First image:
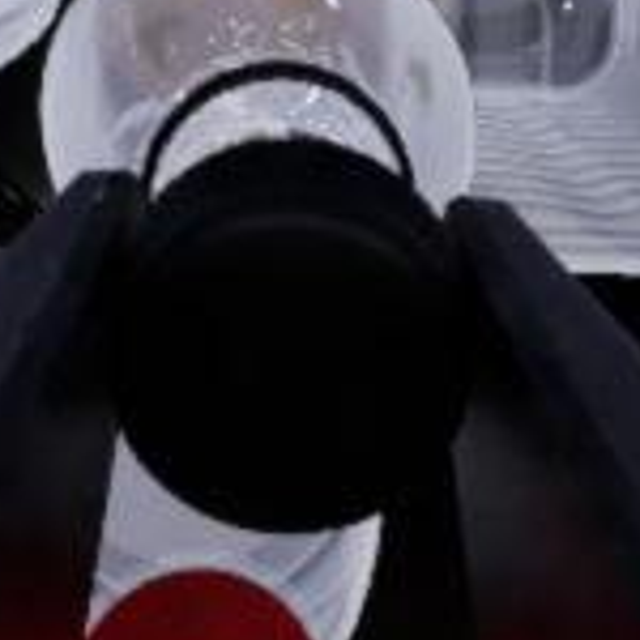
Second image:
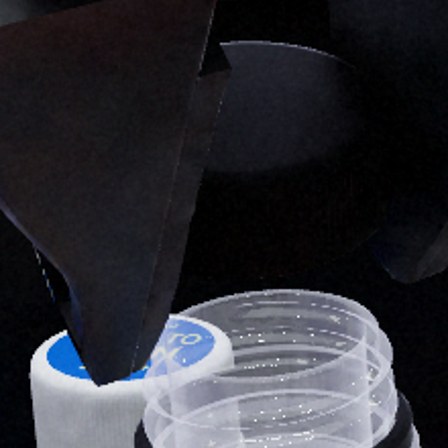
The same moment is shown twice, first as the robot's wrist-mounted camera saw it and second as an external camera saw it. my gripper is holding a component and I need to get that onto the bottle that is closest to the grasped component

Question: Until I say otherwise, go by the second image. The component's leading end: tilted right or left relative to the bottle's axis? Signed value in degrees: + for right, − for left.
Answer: -1
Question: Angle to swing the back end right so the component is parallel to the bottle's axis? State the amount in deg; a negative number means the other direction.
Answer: -1
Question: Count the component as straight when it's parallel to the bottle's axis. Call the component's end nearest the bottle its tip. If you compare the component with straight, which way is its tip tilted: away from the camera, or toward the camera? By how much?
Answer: Away from the camera, 13 degrees
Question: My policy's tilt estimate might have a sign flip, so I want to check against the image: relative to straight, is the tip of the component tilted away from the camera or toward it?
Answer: The tip is tilted away from the camera.
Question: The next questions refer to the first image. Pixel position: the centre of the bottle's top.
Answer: (283, 238)
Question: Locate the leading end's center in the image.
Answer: (289, 295)
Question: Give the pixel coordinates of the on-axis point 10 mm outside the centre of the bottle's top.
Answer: (290, 273)
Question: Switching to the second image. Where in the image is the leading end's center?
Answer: (248, 199)
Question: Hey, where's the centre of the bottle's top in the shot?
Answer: (265, 332)
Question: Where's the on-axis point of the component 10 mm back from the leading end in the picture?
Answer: (243, 117)
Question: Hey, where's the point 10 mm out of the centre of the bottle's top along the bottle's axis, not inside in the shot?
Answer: (257, 247)
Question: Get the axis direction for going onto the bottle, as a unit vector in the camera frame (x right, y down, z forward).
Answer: [0.02, 0.93, 0.37]
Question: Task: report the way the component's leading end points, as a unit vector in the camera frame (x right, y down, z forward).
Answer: [-0.05, 0.83, 0.56]
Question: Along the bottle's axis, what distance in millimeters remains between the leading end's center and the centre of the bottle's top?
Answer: 15.7 mm
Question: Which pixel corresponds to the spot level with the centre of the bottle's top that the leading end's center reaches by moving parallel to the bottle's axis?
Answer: (260, 333)
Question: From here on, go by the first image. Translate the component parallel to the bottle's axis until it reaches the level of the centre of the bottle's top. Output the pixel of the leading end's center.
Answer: (278, 237)
